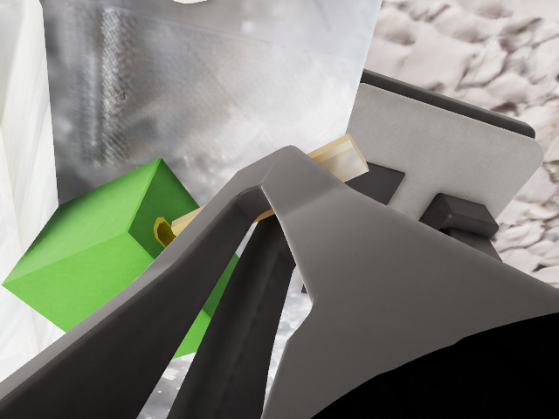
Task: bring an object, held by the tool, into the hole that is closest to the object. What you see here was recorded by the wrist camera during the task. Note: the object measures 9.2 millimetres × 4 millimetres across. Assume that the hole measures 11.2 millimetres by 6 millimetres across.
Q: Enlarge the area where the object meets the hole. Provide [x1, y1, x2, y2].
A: [120, 190, 220, 290]
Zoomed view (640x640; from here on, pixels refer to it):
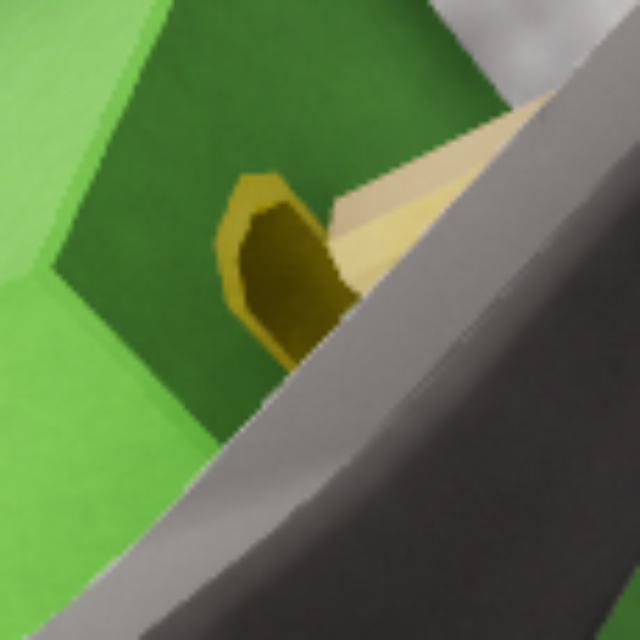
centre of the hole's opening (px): (339, 335)
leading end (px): (418, 291)
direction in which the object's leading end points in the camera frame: [-0.85, 0.39, 0.36]
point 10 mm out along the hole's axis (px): (570, 243)
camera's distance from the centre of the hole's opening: 9.8 cm
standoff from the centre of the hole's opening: 4 mm
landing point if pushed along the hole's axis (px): (339, 323)
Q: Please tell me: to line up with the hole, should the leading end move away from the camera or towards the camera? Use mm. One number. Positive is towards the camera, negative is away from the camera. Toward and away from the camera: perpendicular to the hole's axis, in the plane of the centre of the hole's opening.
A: 0
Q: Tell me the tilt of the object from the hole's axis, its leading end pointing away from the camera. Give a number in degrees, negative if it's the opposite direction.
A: 5
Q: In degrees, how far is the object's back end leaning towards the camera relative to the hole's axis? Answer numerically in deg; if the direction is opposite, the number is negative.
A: 5
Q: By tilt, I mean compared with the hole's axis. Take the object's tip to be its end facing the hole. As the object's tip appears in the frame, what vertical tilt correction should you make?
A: Tip tilted up
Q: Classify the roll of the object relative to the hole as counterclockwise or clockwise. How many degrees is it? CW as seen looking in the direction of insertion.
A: counterclockwise, 9°
